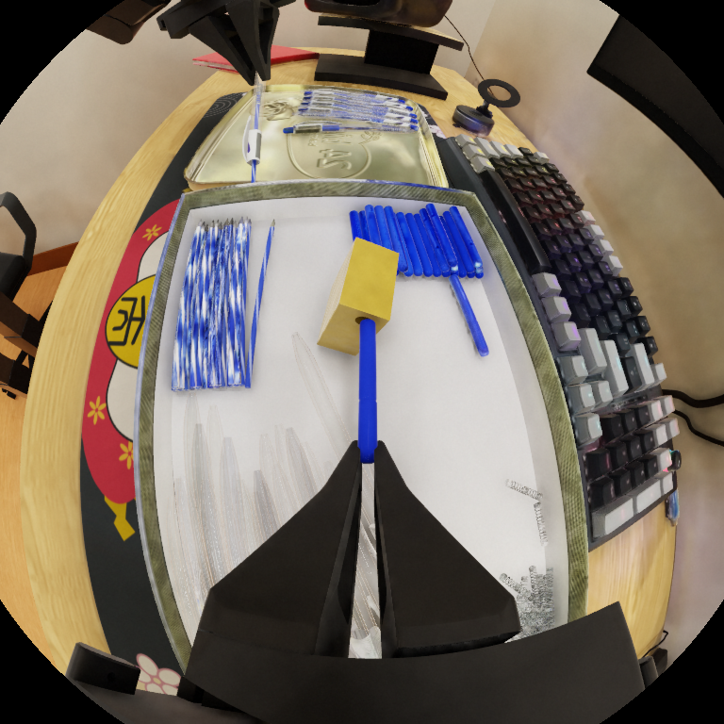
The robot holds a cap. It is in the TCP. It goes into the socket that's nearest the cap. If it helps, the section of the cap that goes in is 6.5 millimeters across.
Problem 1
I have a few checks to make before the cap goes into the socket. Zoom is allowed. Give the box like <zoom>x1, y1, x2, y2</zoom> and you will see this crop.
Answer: <zoom>320, 300, 420, 400</zoom>
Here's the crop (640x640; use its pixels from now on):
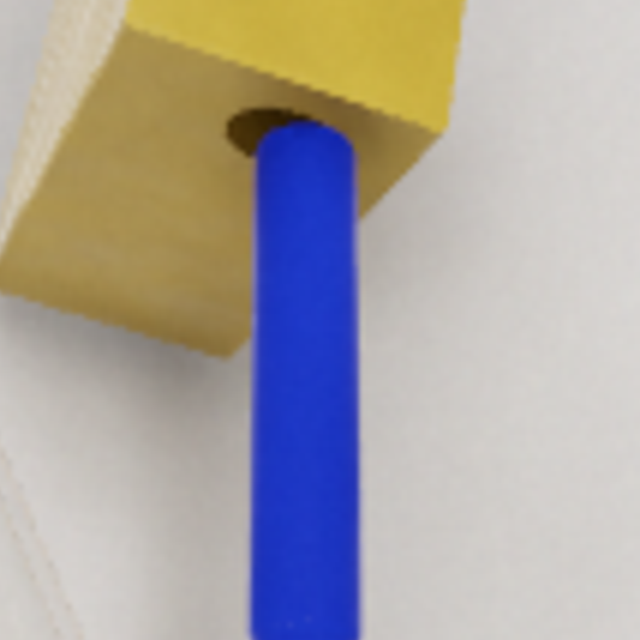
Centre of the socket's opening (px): (280, 138)
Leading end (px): (304, 151)
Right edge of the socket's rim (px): (337, 149)
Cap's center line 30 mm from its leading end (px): (305, 586)
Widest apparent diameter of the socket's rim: 114 px
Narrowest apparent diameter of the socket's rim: 57 px
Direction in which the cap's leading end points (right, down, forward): [0.01, -0.88, 0.47]
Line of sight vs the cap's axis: 54 degrees
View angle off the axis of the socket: 60 degrees
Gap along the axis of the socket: 0.6 mm
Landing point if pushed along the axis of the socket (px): (306, 142)
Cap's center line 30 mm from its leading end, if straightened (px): (224, 597)
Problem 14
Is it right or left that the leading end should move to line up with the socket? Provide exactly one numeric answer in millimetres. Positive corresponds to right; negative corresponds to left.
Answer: -1.7
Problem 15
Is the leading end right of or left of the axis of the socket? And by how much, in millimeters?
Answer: Right, 1.7 mm
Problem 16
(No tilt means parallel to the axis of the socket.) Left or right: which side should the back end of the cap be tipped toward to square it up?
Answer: Left
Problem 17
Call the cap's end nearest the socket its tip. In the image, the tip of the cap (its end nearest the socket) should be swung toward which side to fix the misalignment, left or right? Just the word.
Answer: right
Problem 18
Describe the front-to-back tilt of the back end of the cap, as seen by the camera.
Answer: Leaning toward the camera
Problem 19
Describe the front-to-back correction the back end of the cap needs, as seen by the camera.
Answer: Leaning away from the camera
